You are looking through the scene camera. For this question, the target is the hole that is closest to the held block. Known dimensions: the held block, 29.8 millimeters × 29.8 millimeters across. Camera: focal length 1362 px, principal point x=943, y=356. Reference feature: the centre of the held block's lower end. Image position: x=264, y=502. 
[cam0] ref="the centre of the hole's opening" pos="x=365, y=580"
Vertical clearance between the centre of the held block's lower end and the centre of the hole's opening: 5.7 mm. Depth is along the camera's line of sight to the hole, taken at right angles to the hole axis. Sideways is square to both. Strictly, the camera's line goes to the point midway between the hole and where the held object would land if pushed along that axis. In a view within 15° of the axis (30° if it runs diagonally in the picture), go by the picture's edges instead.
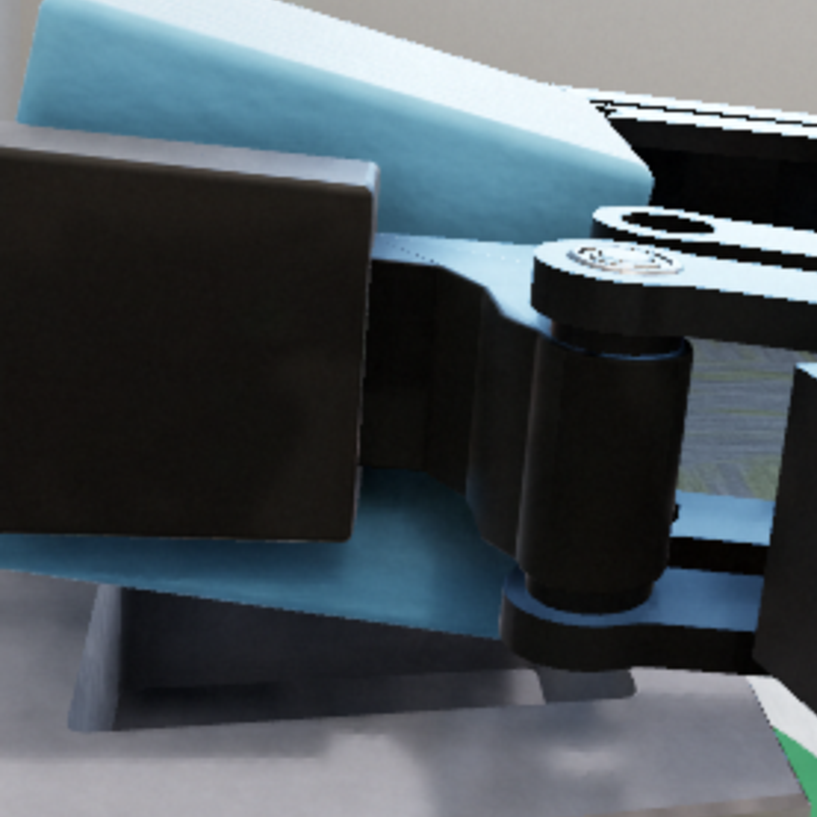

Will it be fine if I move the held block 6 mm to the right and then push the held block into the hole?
No. Tilt the held block's upper end 9.7° to the left and 3.4° toward the viewer, pivoting on its bottom. Roll it 4.3° anticlockwise, as seen from its upper end. Then make that move, and push it straight in.
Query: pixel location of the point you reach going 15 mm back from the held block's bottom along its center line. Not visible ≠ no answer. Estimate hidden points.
x=322, y=285
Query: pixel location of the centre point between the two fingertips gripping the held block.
x=131, y=245
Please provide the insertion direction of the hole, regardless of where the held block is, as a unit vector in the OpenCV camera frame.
[-0.20, 0.93, 0.31]
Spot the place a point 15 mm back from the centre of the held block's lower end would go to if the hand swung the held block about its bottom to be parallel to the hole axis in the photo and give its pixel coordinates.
x=276, y=282
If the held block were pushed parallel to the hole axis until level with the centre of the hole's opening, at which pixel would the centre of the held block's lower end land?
x=260, y=579
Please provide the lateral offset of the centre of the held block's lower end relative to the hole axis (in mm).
6
